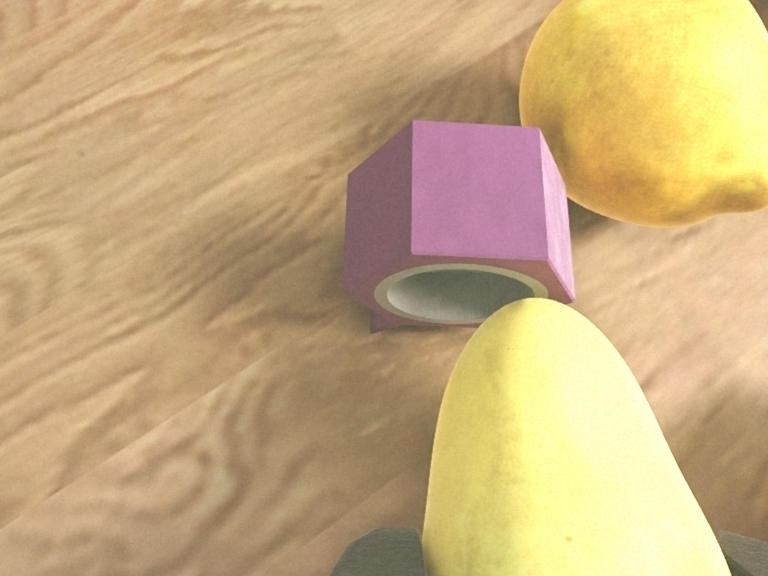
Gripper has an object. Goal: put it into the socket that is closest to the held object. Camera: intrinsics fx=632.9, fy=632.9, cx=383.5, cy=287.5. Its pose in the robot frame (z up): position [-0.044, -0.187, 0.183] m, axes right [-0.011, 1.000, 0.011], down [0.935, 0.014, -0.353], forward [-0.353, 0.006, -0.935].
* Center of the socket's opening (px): [459, 297]
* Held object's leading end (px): [532, 302]
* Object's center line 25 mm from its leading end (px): [539, 405]
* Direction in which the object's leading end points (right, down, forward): [0.03, -0.91, 0.41]
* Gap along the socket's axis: 2.6 mm
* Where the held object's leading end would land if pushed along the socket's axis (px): [531, 292]
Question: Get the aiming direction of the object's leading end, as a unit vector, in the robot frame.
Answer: [-1.00, 0.02, -0.06]
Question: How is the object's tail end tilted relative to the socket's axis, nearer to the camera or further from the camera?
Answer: Nearer
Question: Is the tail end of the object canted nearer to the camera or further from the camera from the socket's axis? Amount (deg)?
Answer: Nearer, 3°
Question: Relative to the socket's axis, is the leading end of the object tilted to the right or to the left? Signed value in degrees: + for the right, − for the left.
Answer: -1
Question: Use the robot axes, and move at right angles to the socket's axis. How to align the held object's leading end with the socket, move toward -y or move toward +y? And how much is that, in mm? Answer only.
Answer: -y, 16.8 mm
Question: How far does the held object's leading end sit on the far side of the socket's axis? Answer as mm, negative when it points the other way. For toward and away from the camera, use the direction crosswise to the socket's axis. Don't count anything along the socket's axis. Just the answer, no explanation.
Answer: -1.8
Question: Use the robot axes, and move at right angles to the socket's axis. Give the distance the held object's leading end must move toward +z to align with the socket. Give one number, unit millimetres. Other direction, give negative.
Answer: -5.0
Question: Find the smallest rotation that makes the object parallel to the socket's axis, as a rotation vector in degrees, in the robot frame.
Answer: [0, 3, 0]
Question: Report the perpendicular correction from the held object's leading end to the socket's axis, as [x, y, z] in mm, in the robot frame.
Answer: [-0.3, -16.8, -5.0]
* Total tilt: 3°
